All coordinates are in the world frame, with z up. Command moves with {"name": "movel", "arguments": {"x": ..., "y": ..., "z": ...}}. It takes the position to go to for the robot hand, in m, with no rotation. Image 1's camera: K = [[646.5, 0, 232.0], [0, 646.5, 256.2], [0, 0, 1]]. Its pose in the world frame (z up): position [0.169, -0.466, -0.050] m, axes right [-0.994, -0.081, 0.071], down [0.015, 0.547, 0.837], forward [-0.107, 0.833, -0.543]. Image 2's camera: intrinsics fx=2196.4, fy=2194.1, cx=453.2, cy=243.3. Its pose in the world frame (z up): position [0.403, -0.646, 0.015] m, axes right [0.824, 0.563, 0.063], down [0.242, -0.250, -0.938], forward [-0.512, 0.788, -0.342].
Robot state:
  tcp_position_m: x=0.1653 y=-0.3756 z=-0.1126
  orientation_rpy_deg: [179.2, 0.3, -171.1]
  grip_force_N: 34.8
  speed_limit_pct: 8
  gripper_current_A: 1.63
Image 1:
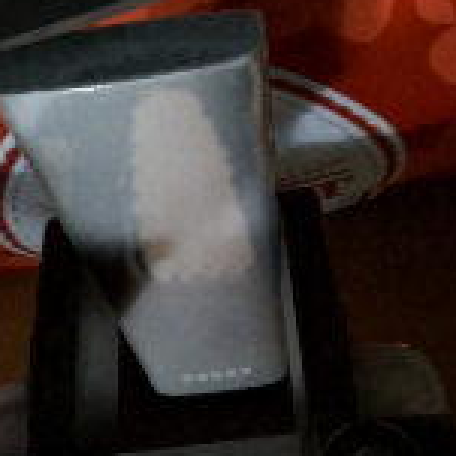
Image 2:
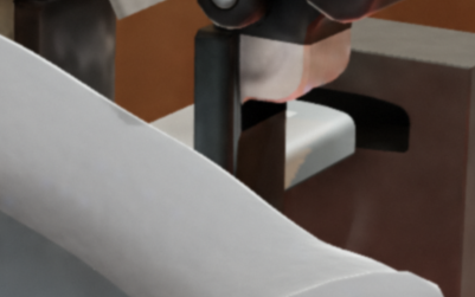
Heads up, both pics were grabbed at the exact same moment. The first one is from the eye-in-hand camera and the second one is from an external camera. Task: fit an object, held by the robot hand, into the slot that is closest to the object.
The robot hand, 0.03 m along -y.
{"name": "movel", "arguments": {"x": 0.1653, "y": -0.4056, "z": -0.1126}}
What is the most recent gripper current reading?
1.63 A
